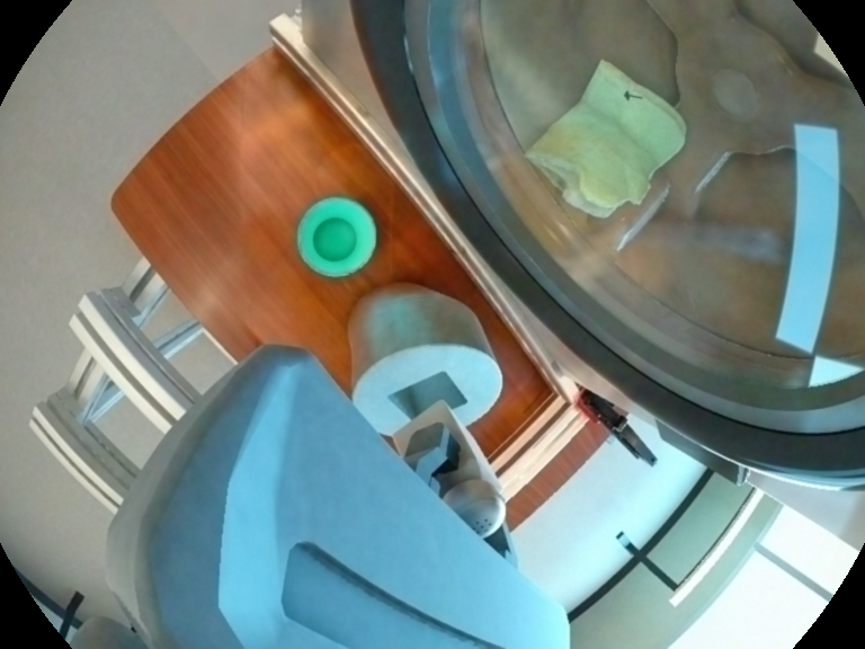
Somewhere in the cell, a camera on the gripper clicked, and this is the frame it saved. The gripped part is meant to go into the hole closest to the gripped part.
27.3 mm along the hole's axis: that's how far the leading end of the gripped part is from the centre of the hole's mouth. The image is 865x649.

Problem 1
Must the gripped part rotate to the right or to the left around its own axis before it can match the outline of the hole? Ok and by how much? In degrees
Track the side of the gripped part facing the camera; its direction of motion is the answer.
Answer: right, 3°
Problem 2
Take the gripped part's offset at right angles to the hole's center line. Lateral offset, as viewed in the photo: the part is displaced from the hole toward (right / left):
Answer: Left
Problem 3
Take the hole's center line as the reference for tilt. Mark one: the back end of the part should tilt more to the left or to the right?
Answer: left
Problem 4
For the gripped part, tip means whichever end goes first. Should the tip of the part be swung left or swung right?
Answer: It should be swung right.
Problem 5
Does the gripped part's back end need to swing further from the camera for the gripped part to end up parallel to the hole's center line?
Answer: yes
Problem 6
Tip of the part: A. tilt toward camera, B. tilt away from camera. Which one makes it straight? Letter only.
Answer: A
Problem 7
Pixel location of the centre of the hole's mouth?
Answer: (429, 399)
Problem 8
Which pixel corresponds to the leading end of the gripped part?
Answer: (433, 437)
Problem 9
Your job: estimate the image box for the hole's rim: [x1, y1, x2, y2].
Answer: [385, 370, 468, 424]
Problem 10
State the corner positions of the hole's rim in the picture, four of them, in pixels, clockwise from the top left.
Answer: (385, 396), (444, 370), (468, 402), (416, 424)
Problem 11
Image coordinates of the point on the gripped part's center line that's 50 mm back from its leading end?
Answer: (460, 487)
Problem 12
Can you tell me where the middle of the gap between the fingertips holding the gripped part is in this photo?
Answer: (462, 465)
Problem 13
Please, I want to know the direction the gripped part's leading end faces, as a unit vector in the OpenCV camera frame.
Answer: [-0.23, -0.16, 0.96]
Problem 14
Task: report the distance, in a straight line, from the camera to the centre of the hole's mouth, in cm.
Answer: 21.1 cm
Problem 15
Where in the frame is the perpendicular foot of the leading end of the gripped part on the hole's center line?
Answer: (436, 436)
